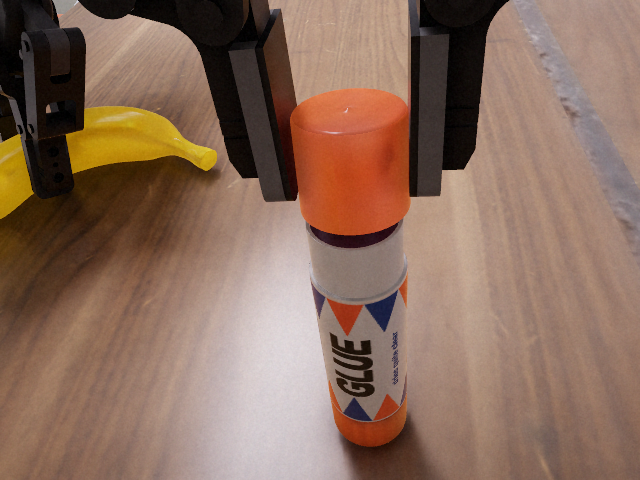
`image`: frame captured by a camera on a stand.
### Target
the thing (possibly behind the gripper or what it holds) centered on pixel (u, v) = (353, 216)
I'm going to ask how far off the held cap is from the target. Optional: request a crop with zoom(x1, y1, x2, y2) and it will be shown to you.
zoom(250, 50, 510, 310)
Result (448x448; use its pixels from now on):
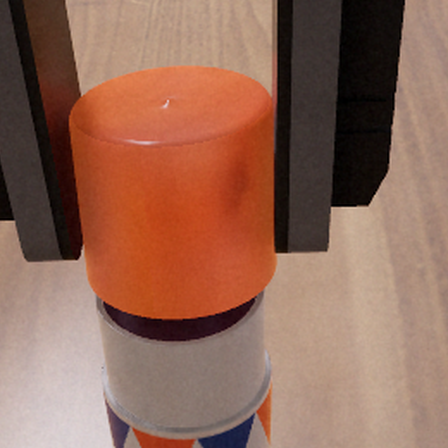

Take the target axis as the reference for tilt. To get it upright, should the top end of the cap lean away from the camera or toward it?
toward

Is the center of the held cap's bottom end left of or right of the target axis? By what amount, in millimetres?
0.5 mm right

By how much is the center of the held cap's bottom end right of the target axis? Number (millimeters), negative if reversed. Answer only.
+0.5

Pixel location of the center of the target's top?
(178, 286)

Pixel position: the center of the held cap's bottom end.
(180, 264)

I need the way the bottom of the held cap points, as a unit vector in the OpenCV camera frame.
[0.10, 0.80, 0.59]

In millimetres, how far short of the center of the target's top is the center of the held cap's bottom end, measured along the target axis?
3.8 mm

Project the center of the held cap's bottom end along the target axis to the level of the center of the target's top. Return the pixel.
(182, 285)

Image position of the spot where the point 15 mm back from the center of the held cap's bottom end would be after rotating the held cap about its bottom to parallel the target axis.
(174, 176)
